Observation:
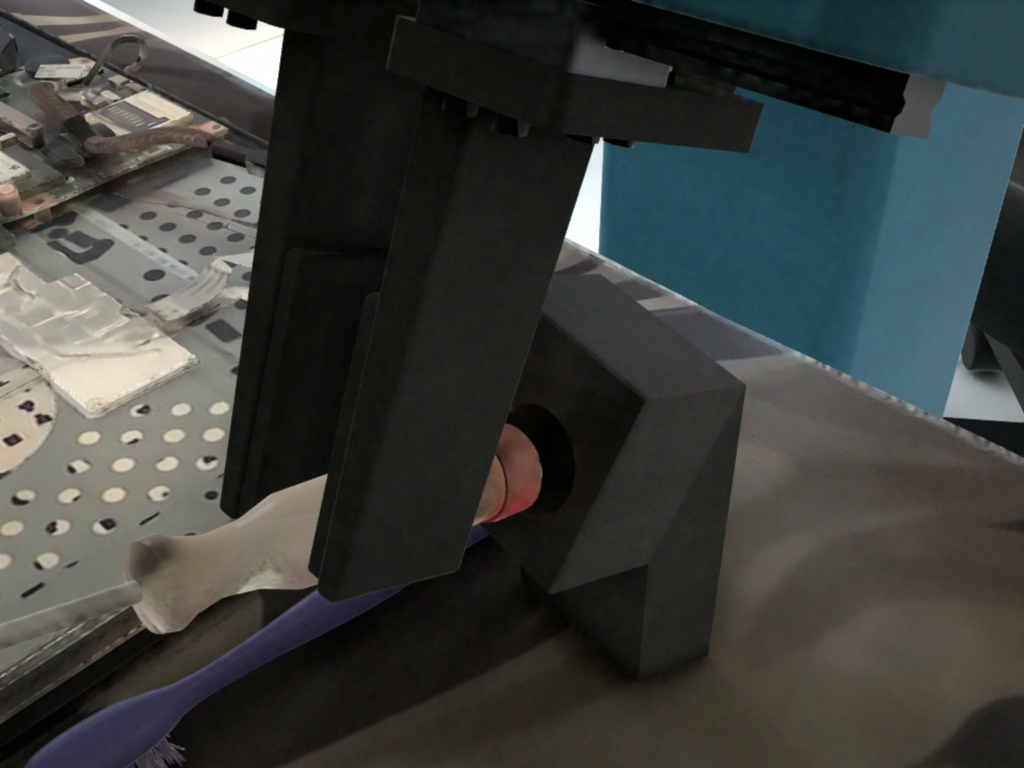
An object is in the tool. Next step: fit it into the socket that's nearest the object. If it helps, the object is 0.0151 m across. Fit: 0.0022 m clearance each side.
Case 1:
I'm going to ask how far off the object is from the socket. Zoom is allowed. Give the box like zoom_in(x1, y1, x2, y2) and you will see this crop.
zoom_in(290, 250, 730, 690)
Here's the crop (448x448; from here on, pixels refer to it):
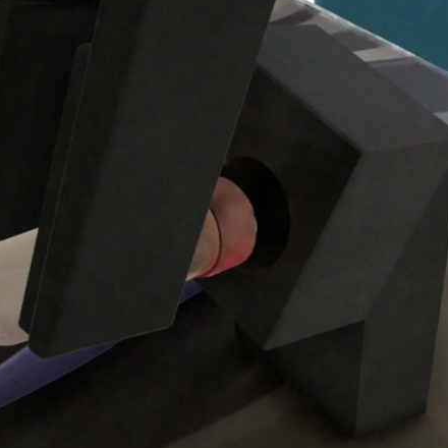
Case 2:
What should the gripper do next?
Swing the object's tail end 5.7° up in the image and 4.8° closer to the camera, pivoting on its leading end. Then push it straight in.
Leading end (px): (229, 218)
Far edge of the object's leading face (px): (200, 223)
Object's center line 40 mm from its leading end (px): (29, 285)
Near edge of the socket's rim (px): (288, 206)
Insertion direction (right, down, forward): [0.68, -0.08, 0.73]
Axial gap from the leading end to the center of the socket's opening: 4 mm
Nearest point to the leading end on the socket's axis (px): (228, 217)
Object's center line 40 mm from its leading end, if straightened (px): (36, 255)
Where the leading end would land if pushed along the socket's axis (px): (245, 215)
